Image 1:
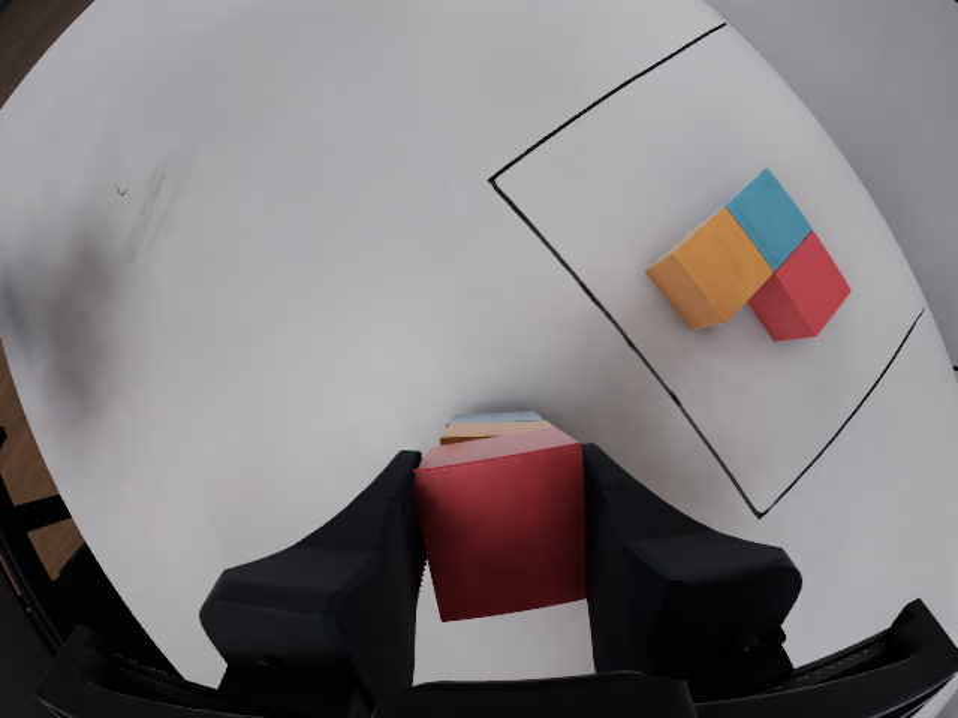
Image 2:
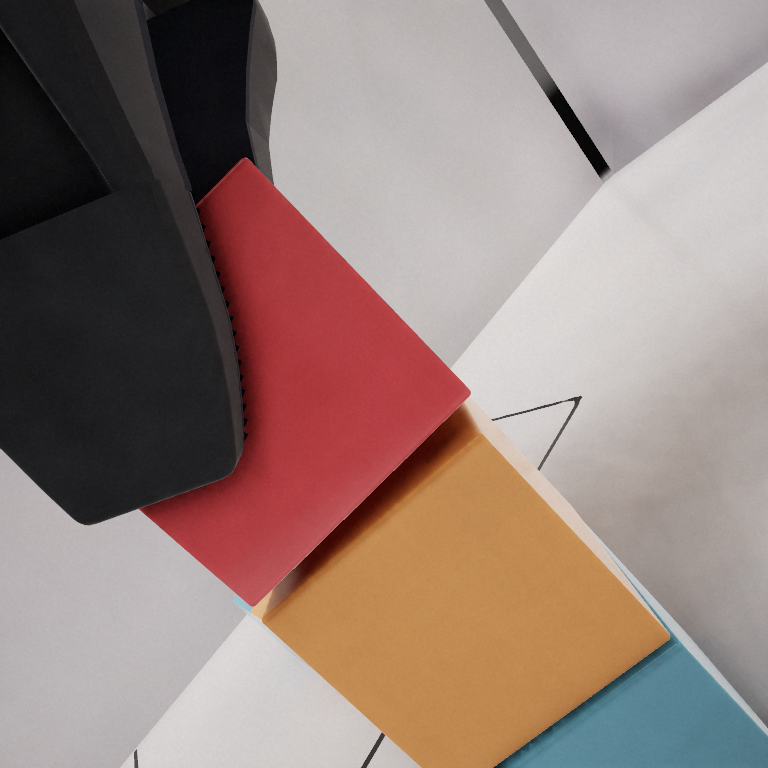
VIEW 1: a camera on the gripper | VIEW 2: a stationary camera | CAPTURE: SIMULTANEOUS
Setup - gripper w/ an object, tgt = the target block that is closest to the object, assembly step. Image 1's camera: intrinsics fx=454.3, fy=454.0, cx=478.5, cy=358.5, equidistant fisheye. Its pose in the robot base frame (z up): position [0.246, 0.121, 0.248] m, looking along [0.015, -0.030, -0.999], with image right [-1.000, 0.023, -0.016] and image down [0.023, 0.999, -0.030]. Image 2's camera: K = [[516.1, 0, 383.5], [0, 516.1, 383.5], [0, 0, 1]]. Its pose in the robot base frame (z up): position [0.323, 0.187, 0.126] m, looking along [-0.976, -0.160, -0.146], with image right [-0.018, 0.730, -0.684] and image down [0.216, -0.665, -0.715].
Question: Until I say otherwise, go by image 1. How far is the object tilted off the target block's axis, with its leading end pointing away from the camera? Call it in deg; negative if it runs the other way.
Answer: 1
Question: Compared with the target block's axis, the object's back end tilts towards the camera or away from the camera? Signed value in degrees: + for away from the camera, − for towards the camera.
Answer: -1
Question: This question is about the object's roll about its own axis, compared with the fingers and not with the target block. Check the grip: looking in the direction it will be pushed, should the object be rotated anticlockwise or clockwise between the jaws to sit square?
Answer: It should be rotated clockwise between the jaws.
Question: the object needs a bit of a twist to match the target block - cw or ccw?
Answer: cw
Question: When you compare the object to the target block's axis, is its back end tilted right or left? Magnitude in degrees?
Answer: 0°
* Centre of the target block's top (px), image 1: (503, 495)
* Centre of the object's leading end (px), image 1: (502, 497)
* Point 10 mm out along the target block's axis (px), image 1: (504, 504)
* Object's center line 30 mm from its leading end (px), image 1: (507, 527)
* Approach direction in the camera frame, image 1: [0.02, 0.03, 1.00]
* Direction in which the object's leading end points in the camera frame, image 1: [0.01, 0.05, 1.00]
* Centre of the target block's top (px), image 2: (369, 473)
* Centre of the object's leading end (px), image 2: (357, 462)
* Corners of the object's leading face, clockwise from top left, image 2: (285, 504), (424, 367), (474, 393), (251, 611)
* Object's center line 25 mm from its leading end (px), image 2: (247, 355)
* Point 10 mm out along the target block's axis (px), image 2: (328, 431)
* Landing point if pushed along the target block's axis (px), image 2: (369, 474)
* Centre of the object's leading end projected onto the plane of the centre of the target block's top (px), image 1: (502, 495)
